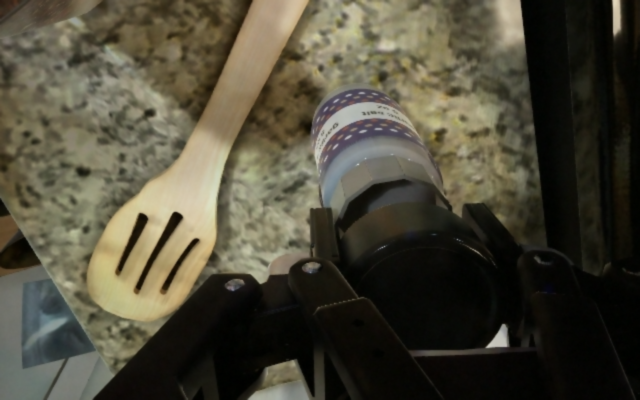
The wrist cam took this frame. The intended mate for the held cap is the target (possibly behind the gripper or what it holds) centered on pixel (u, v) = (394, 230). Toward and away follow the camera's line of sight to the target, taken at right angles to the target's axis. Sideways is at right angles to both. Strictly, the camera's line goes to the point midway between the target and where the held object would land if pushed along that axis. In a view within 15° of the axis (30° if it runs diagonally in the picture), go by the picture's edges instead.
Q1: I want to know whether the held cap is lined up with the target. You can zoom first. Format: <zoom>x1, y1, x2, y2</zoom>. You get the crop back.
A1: <zoom>280, 130, 540, 390</zoom>
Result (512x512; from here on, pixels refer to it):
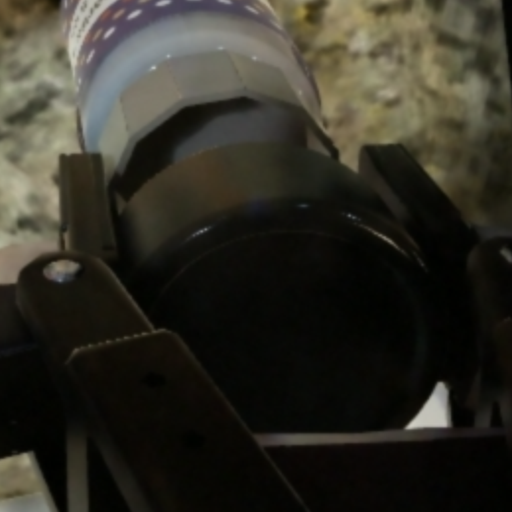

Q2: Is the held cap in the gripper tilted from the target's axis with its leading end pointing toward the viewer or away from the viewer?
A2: away

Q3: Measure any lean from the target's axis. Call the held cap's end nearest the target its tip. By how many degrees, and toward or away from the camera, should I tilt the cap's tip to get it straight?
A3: 3 degrees, toward the camera.

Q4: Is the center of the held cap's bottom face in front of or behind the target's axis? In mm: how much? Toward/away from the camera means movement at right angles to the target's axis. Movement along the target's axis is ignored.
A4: behind, 3.3 mm
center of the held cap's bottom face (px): (248,273)
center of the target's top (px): (224,198)
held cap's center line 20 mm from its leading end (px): (277,351)
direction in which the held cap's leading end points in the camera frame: [-0.04, -0.39, 0.92]
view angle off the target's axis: 31°
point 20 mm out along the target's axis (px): (249,265)
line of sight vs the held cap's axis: 33°
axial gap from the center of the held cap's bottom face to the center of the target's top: 17.2 mm
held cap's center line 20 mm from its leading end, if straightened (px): (279,357)
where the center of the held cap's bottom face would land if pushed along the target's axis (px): (227,215)
